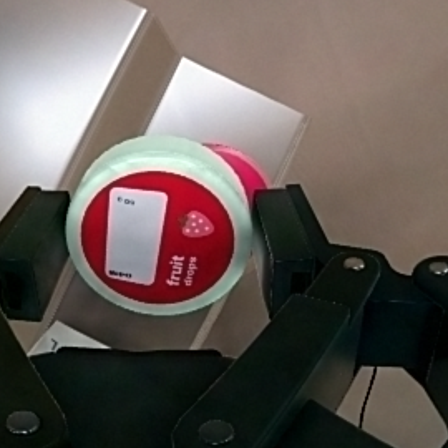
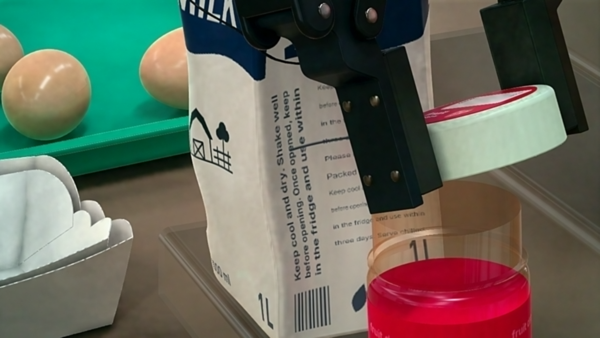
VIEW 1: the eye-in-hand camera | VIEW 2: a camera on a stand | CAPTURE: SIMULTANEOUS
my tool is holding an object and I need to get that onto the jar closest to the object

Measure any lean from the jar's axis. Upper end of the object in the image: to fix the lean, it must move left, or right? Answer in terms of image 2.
right
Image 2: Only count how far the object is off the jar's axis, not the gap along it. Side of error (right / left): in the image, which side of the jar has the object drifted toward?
Right
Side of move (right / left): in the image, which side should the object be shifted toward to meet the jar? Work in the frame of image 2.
Left
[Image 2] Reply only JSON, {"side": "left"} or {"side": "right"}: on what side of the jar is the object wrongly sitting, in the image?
{"side": "right"}
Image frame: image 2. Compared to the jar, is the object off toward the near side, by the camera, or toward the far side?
Toward the far side, 11.2 mm.
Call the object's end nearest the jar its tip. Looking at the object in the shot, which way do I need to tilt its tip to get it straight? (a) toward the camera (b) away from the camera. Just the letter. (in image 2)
b
